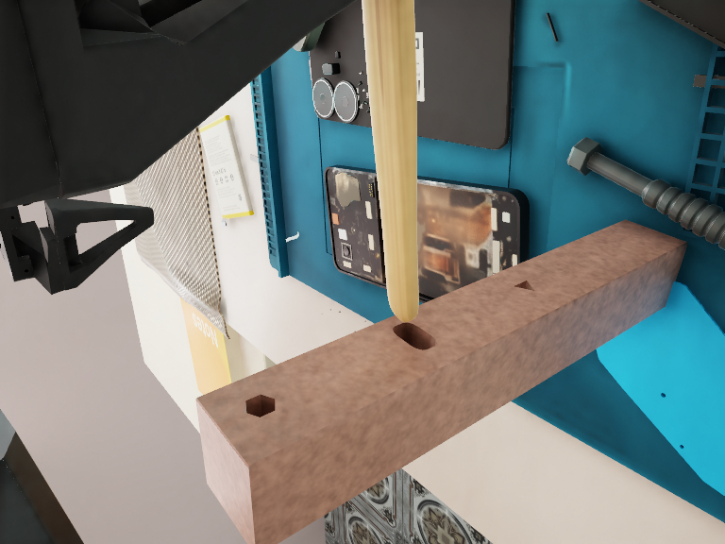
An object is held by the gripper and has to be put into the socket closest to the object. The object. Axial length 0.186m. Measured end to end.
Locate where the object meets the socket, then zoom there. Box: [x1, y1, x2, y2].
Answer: [340, 210, 520, 390]
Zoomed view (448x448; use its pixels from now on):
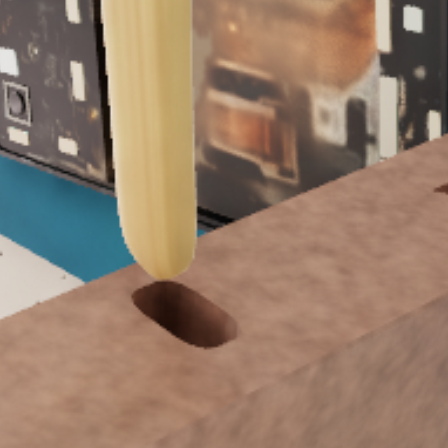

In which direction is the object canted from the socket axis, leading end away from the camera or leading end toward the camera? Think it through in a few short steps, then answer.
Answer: Leading end at (159, 271)
30 mm back along its center line: (146, 29)
If it were straight, that would be at (179, 18)
The difference has a component of 11.1 px toward the camera
At about 4.06 px/mm, that's 11.1 / 4.06 = 2.7 mm
Its tail end leans asin(2.7 / 30) = 5° that way, so its leading end points away from the camera
Answer: Away

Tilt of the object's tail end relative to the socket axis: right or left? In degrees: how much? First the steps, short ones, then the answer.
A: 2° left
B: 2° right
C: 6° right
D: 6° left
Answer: Leading end at (159, 271)
30 mm back along its center line: (146, 29)
If it were straight, that would be at (179, 18)
The difference has a component of 31.9 px left
At about 10.17 px/mm, that's 31.9 / 10.17 = 3.1 mm
Its tail end leans asin(3.1 / 30) = 6° that way, so its leading end points right
Answer: D

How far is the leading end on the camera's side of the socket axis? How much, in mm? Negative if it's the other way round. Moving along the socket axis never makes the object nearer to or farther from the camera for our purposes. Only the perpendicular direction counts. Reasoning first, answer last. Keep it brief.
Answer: Leading end at (159, 271), socket at (185, 313)
Gap along the axis ≈ 5.8 mm
Pushed straight in, it lands at (155, 314)
Its miss has a component of 4.4 px toward the camera
Scale that way ≈ 5.16 px/mm
Offset = 4.4 / 5.16 = 0.9 mm
Answer: 0.9
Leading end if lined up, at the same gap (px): (189, 270)
